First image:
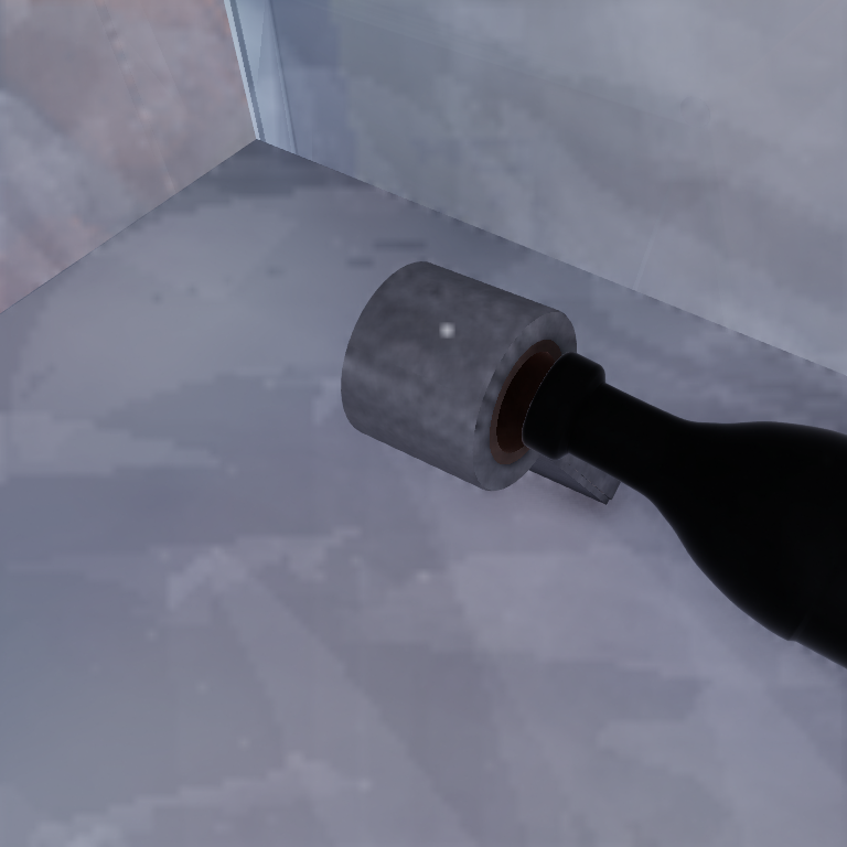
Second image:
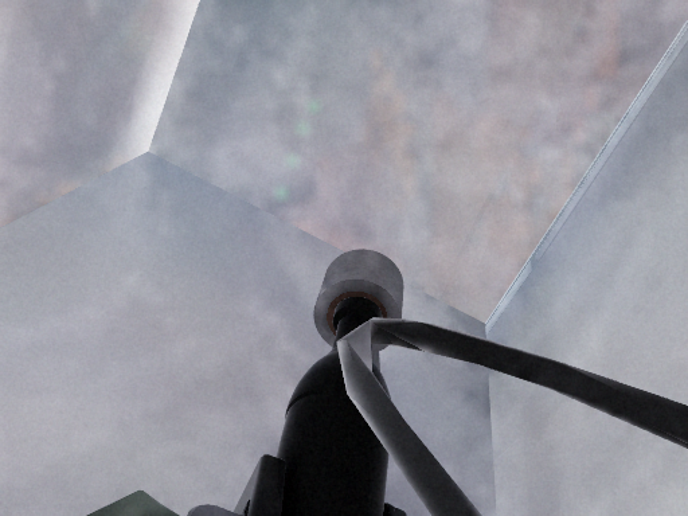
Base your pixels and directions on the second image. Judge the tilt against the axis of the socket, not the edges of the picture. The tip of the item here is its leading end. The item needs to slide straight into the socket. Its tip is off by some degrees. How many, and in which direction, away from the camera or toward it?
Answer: 13 degrees, toward the camera.
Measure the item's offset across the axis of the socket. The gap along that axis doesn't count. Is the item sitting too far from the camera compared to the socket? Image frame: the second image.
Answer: No
